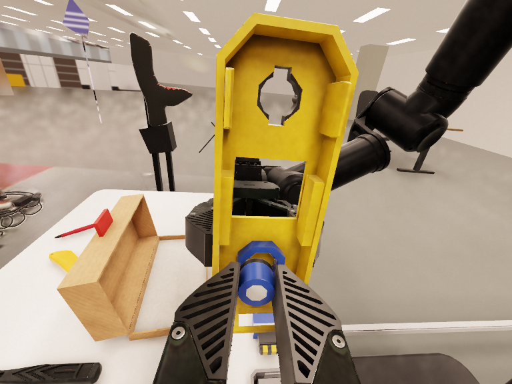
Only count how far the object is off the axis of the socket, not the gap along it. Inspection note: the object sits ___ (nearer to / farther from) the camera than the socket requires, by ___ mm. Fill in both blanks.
Nearer to, 12.9 mm
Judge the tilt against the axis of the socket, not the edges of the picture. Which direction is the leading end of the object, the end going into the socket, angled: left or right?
right
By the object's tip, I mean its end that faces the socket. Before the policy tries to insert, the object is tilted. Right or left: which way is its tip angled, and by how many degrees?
Right, 6 degrees
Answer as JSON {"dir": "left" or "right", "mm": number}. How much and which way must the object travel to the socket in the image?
{"dir": "right", "mm": 3.8}
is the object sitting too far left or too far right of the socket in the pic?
too far left
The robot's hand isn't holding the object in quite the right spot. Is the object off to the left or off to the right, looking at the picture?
It's off to the left.
